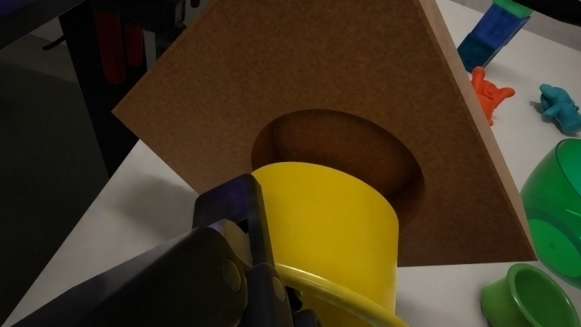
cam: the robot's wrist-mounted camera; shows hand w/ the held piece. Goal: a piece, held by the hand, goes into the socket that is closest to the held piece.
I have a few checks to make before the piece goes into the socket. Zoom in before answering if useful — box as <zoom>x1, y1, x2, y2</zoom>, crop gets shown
<zoom>200, 7, 520, 327</zoom>
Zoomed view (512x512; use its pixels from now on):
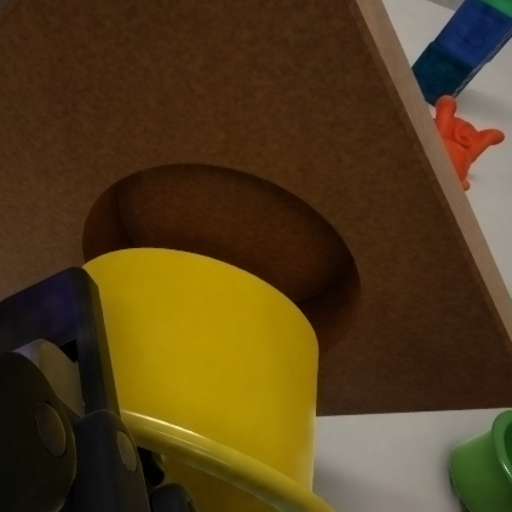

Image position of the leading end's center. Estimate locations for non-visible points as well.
(188, 324)

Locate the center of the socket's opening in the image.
(208, 284)

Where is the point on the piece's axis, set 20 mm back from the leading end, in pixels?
(169, 389)

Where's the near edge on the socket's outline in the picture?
(249, 173)

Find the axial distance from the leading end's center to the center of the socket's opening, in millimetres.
7.4

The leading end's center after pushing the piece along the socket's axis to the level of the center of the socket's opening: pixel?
(195, 305)

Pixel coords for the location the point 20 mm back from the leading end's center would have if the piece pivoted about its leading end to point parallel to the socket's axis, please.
(166, 383)

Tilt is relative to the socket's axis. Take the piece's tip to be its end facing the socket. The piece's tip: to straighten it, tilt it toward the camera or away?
Away, by 7°.

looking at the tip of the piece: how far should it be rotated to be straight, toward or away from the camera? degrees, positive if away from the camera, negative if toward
+7°

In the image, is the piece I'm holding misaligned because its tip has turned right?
No

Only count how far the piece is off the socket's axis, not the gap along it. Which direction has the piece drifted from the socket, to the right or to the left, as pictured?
It has drifted to the left.

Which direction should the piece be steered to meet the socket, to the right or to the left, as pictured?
It should be steered to the right.

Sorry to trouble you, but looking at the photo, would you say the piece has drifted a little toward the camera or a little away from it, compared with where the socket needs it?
away

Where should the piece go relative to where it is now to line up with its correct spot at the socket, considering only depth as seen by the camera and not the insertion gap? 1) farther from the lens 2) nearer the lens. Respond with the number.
2

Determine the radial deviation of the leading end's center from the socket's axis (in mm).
10.8
